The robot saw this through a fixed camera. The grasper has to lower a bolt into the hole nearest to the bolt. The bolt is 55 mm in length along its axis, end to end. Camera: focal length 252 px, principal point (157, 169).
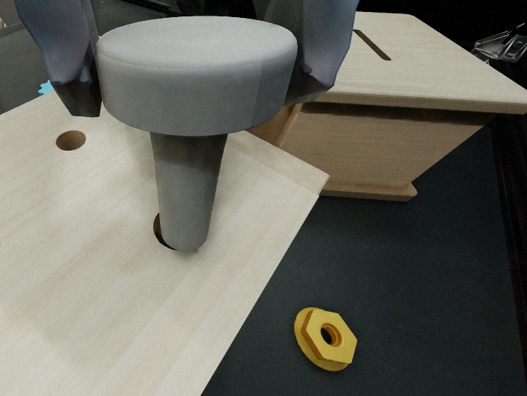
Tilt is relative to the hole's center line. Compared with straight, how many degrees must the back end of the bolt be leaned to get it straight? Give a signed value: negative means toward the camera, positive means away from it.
-9°
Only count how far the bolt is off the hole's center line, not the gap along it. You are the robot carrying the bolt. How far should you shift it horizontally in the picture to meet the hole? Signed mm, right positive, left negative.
-2.3 mm
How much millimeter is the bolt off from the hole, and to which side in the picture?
2.3 mm to the right
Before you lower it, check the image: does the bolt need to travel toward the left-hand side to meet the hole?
Yes
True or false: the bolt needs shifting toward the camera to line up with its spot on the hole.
False
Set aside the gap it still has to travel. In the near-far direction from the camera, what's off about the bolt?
It's too near the camera.
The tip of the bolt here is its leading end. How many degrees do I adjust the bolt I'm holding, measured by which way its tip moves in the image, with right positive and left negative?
-6°
